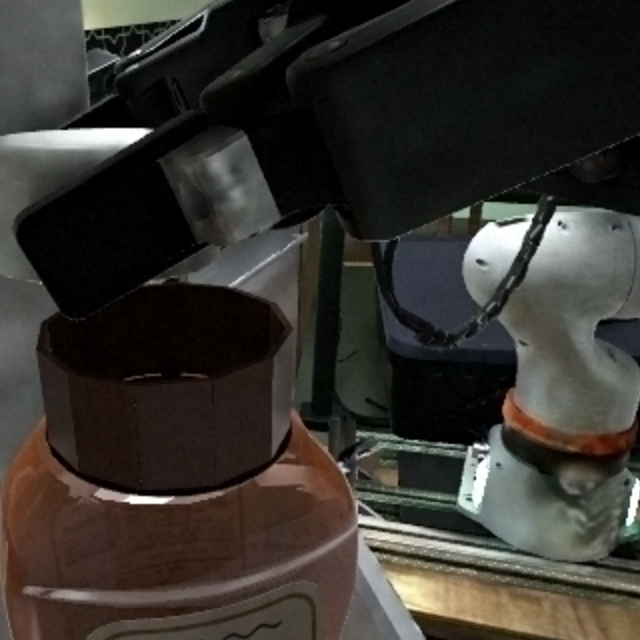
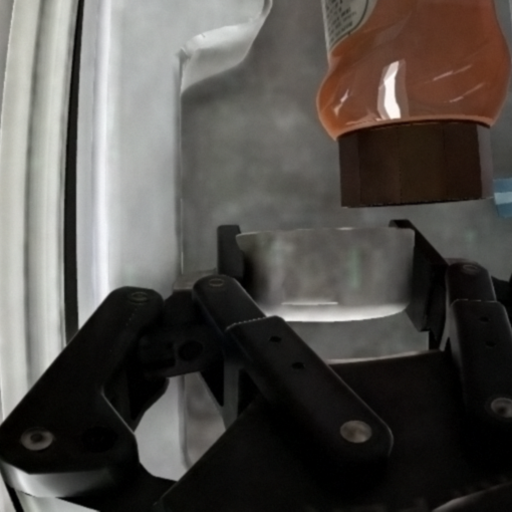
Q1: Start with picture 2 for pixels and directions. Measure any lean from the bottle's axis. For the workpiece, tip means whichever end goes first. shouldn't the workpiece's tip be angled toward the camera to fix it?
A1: yes
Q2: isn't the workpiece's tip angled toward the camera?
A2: no
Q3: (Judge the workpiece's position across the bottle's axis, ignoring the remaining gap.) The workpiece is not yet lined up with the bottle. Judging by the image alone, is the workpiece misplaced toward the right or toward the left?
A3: Toward the left
